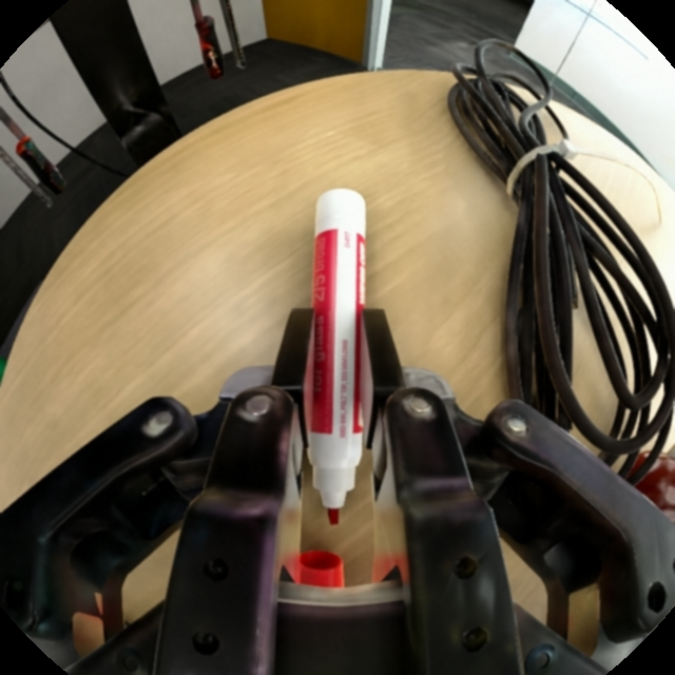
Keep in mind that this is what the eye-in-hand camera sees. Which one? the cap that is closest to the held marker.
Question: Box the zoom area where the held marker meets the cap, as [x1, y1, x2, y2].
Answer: [230, 420, 440, 630]
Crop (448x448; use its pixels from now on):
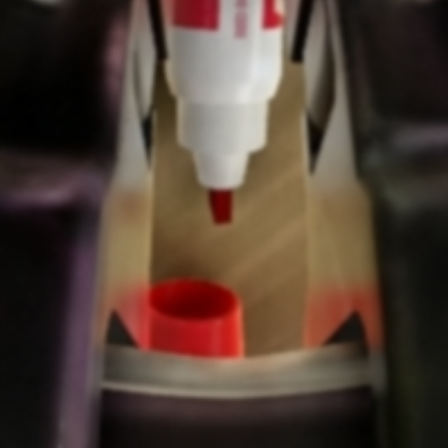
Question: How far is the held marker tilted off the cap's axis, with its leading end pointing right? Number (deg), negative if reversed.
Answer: 0
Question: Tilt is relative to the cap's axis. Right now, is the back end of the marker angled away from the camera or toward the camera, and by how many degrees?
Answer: Toward the camera, 3 degrees
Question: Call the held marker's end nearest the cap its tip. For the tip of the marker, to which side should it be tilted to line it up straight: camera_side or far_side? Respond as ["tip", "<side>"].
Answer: ["tip", "camera_side"]
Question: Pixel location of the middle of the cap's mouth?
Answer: (190, 299)
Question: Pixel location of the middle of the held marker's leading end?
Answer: (221, 220)
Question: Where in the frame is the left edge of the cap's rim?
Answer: (146, 297)
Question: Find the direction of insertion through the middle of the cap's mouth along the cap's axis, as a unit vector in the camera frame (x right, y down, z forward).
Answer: [-0.03, 0.97, -0.24]
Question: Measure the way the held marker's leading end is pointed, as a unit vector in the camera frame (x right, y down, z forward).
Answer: [-0.02, 0.98, -0.20]
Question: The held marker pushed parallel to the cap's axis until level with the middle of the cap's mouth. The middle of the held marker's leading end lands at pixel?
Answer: (218, 305)
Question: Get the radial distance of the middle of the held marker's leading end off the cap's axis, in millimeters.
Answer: 4.7 mm
